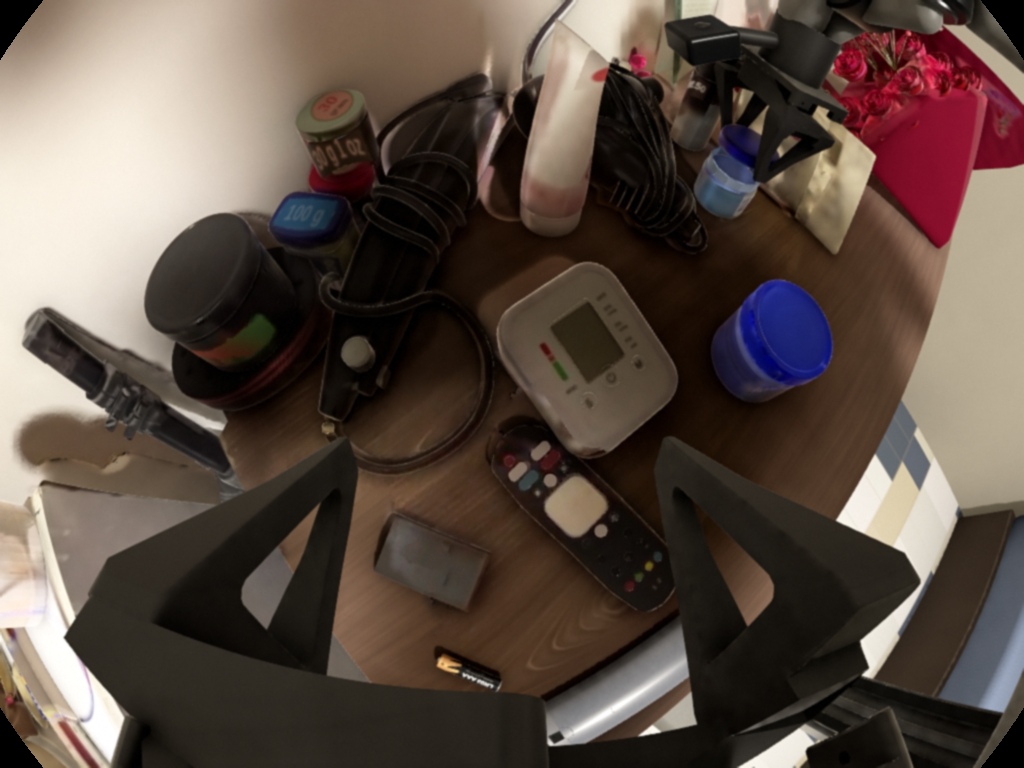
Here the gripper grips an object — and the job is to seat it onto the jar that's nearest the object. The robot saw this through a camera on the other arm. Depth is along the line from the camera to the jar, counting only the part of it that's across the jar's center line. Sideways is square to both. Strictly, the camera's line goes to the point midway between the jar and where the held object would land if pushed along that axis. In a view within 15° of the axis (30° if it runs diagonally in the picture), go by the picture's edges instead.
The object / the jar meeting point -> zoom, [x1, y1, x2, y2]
[680, 110, 800, 230]
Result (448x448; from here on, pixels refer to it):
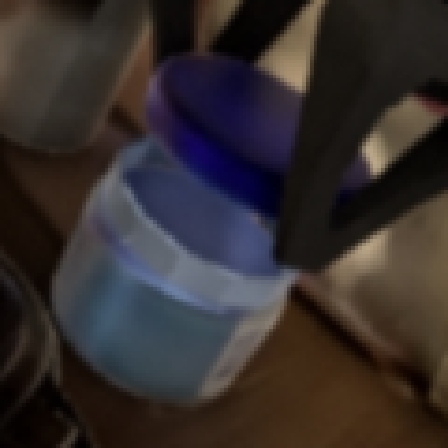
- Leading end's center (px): (251, 161)
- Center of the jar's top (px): (213, 204)
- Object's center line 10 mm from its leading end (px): (265, 129)
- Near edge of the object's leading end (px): (225, 204)
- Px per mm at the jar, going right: 4.0
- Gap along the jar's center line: 16.3 mm
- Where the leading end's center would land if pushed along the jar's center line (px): (225, 206)
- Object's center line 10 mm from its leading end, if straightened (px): (267, 132)
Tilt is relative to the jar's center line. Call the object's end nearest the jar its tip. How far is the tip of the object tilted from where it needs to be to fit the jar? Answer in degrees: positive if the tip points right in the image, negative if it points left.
+4°
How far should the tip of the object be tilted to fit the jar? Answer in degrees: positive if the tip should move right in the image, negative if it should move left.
-4°
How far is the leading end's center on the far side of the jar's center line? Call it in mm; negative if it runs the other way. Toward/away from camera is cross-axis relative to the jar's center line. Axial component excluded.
+2.4
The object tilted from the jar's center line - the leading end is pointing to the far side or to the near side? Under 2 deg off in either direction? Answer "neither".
Near side
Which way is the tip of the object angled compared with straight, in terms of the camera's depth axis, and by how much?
Toward the camera, 5°
